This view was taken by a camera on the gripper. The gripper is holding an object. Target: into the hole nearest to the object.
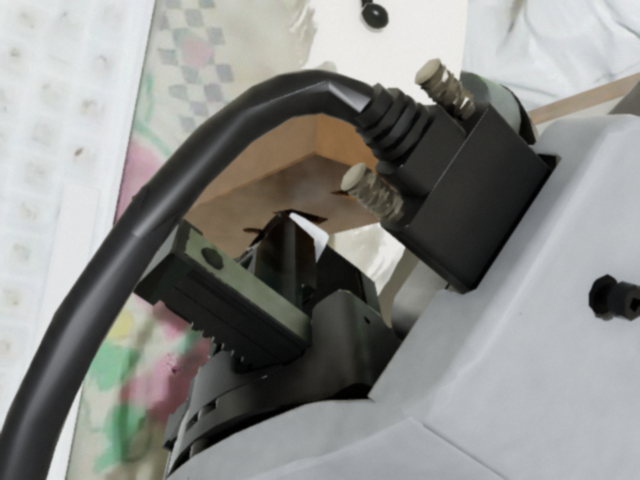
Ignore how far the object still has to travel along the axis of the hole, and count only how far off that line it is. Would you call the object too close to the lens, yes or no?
Yes

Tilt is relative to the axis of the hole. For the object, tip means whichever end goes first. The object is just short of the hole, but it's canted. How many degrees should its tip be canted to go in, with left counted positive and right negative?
+19°

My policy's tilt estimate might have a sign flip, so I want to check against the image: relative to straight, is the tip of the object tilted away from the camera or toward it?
The tip is tilted away from the camera.

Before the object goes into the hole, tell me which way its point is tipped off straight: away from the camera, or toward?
Away

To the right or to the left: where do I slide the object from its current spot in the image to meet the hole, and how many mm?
To the left, 4.0 mm

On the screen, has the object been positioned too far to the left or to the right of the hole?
It has been positioned too far to the right.

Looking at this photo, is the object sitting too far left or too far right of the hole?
It's sitting too far right.
